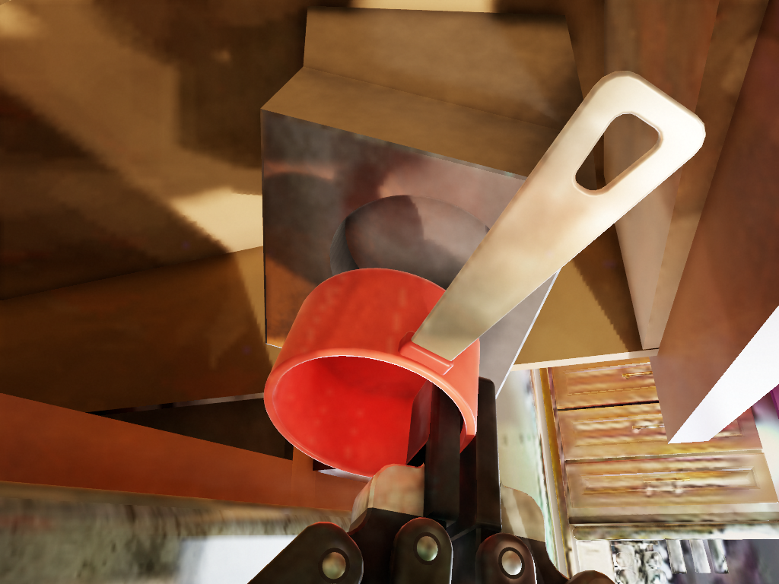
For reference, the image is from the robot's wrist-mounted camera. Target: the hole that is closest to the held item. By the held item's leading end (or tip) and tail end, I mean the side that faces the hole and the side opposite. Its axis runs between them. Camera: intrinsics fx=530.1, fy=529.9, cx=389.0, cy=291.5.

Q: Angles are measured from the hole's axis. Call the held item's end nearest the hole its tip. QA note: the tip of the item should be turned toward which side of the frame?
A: Right

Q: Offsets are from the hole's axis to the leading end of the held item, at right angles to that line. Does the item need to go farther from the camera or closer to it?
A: Closer to the camera, by 4.6 mm.

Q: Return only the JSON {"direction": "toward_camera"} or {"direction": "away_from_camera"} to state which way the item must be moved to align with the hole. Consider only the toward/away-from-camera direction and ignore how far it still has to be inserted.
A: {"direction": "toward_camera"}

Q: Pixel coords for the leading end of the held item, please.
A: [389, 333]

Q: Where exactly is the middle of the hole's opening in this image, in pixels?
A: [417, 275]

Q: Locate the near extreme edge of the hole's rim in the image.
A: [442, 200]

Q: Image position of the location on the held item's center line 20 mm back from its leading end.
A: [375, 387]

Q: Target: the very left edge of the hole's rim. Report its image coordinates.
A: [330, 247]

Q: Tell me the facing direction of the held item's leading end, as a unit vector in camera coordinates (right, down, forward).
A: [0.17, -0.66, 0.73]

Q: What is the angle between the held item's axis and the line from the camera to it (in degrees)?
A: 47

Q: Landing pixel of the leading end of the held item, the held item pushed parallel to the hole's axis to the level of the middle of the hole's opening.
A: [405, 282]

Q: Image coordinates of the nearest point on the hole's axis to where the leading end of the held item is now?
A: [402, 325]
